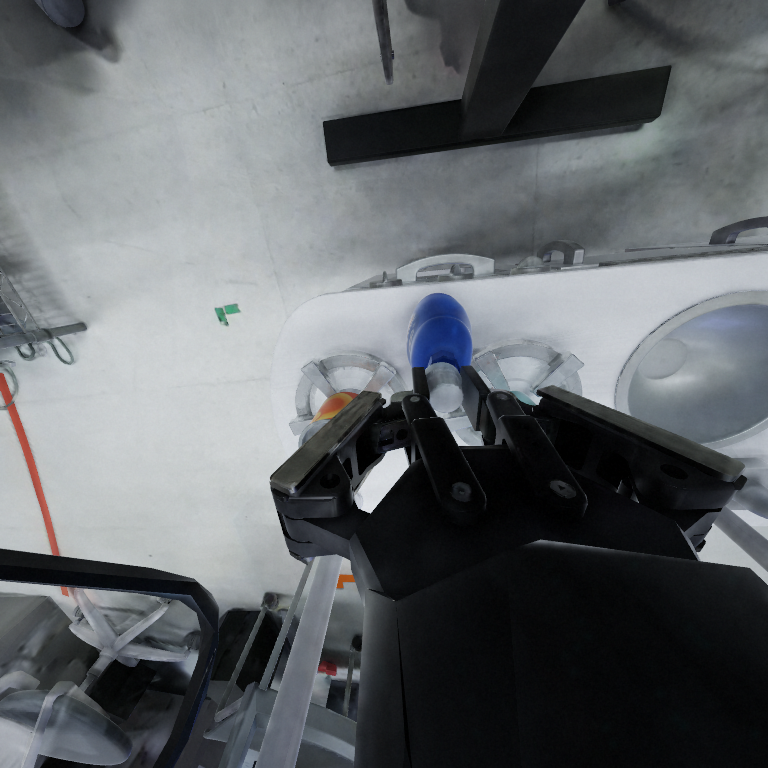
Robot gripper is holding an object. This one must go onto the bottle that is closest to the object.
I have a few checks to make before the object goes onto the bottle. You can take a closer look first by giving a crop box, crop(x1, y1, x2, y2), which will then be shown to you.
crop(390, 330, 490, 430)
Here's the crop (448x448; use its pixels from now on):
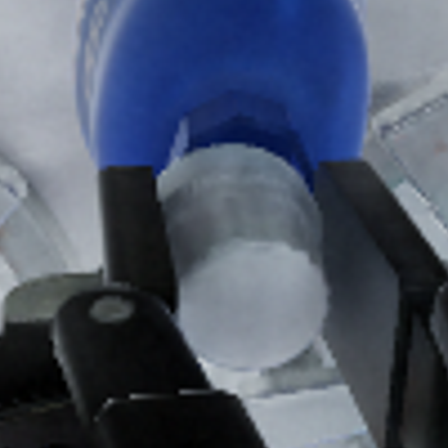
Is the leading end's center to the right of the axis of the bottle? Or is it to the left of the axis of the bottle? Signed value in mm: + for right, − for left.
-3.6
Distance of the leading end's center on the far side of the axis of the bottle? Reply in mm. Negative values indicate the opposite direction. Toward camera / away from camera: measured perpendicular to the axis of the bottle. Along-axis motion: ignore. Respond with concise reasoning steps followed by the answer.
Leading end at (224, 225), bottle at (242, 181)
Gap along the axis ≈ 3.0 mm
Pushed straight on, it lands at (222, 217)
Its miss has a component of 31.5 px to the far side
Scale that way ≈ 6.63 px/mm
Offset = 31.5 / 6.63 = 4.8 mm
Answer: 4.8
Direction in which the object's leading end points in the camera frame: [0.03, -0.44, 0.90]
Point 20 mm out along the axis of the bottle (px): (254, 239)
